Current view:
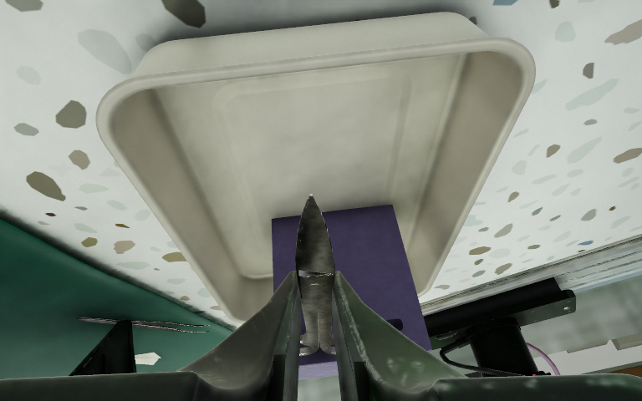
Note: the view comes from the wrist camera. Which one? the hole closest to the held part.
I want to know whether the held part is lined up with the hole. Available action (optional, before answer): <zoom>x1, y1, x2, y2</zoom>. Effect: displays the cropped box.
<zoom>200, 91, 510, 401</zoom>
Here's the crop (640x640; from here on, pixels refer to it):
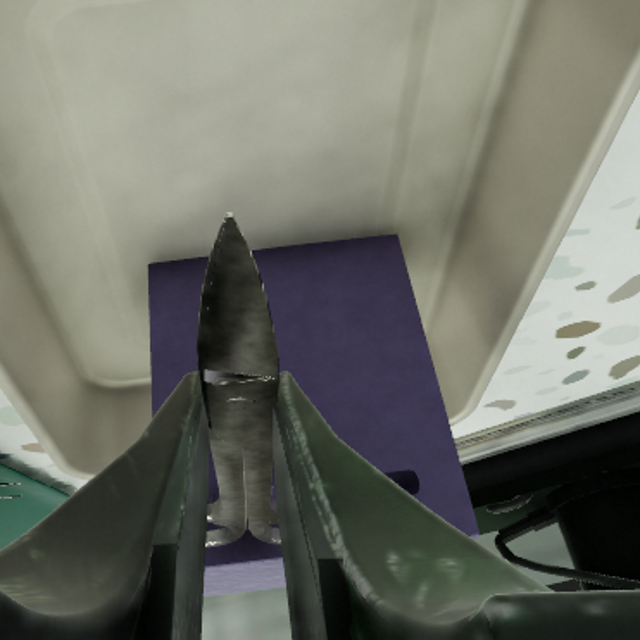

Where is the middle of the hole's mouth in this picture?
(314, 493)

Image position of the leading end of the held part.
(247, 541)

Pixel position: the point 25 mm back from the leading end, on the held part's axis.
(246, 512)

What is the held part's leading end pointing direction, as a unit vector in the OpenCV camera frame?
[0.01, 0.60, 0.80]

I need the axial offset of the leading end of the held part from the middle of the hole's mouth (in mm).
2

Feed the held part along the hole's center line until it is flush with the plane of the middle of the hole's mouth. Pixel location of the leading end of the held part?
(248, 543)

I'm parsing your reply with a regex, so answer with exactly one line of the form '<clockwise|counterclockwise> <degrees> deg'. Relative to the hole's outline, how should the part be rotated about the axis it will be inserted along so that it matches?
counterclockwise 5 deg

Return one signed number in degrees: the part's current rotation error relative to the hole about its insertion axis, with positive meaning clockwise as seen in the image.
5

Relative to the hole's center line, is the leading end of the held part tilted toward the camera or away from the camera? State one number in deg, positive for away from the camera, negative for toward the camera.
0

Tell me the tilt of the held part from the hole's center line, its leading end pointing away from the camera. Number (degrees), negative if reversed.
0

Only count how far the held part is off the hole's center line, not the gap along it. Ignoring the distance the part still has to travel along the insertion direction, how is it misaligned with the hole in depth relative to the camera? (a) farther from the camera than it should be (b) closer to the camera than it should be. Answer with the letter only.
b

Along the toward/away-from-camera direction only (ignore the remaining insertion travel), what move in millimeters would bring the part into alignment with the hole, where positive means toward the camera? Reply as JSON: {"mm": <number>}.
{"mm": -13}

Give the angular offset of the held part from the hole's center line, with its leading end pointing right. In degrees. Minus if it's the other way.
-1
